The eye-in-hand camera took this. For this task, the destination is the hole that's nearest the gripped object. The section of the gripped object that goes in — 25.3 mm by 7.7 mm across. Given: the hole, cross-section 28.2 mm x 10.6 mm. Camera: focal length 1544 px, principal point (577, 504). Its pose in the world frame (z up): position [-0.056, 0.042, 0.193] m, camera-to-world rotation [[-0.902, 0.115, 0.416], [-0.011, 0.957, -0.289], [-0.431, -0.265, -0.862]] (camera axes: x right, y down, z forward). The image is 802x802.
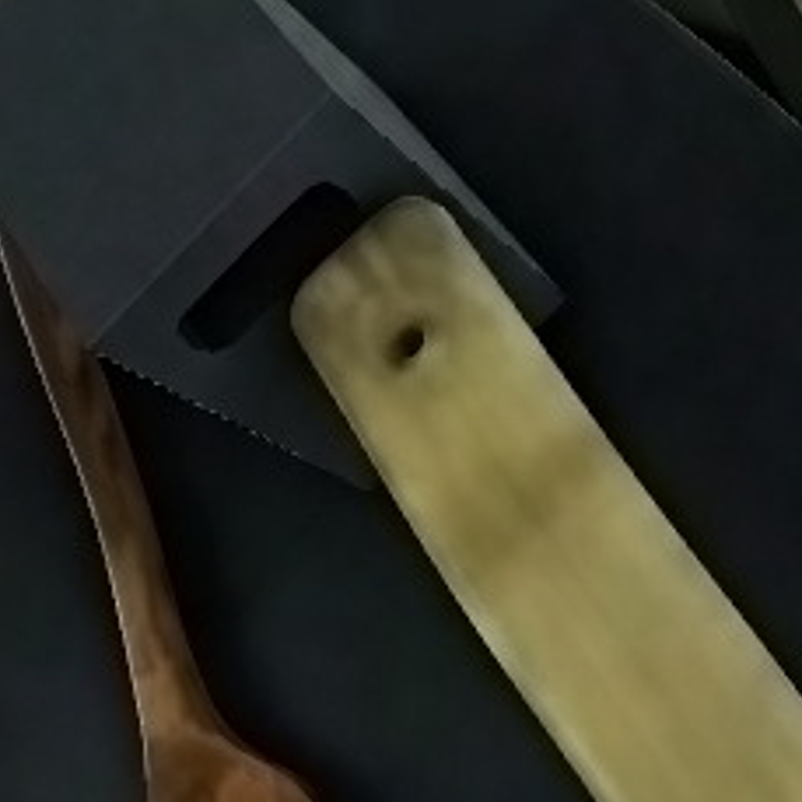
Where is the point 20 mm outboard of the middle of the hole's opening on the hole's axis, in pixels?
(344, 370)
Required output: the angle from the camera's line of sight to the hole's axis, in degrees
47.4°
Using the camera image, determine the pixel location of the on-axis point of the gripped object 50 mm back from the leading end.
(551, 532)
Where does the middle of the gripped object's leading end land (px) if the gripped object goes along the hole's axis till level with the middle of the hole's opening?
(345, 236)
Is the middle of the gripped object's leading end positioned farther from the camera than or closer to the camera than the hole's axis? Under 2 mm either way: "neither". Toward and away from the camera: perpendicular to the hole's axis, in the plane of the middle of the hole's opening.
farther
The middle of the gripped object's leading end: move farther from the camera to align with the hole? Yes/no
no
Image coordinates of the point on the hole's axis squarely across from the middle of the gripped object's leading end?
(276, 281)
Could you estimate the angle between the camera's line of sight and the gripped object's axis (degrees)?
49.1°
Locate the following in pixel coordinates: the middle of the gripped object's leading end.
(354, 247)
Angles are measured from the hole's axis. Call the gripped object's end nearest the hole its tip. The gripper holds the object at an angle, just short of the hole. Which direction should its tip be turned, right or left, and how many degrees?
Left, 3.3 degrees
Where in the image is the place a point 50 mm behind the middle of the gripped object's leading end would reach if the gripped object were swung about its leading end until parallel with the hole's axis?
(570, 515)
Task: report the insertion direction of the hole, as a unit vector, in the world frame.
[0.62, -0.78, 0.00]
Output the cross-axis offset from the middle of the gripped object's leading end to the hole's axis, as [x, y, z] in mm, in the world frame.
[7.3, 5.8, 5.9]
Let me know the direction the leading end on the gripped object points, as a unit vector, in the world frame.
[0.58, -0.82, 0.00]
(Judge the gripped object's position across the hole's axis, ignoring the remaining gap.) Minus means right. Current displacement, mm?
-10.4 mm
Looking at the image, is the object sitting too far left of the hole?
No
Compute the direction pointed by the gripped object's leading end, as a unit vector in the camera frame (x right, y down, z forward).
[-0.51, -0.72, 0.48]
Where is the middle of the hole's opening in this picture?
(267, 269)
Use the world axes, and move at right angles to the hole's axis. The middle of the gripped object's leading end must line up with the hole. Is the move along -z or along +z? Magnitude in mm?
+z, 5.9 mm
